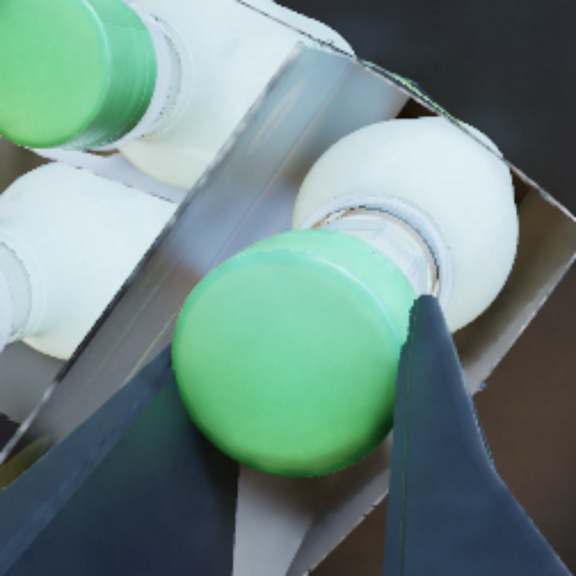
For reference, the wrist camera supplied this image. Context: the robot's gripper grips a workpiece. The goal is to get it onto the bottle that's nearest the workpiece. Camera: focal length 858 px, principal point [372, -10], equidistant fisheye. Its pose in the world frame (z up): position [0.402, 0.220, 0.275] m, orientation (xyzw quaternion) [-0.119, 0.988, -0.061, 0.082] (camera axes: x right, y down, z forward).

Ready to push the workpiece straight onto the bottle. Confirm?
Yes. It's lined up and straight, so slide it straight on.
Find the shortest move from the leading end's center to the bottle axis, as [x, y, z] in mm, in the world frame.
[-0.8, -1.3, 0.0]
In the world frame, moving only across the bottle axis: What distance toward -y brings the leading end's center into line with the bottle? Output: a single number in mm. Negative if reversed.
1.3
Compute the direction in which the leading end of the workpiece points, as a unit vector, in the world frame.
[0.00, 0.04, -1.00]
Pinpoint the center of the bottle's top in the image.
[346, 301]
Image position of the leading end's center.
[317, 333]
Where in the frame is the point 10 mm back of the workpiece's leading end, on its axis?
[299, 353]
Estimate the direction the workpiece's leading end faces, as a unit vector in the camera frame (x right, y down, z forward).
[0.13, 0.17, 0.98]
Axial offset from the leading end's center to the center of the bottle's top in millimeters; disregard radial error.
13.6 mm
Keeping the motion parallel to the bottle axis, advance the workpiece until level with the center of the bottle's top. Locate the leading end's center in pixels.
[338, 308]
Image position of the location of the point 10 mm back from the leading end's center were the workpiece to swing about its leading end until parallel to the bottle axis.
[297, 356]
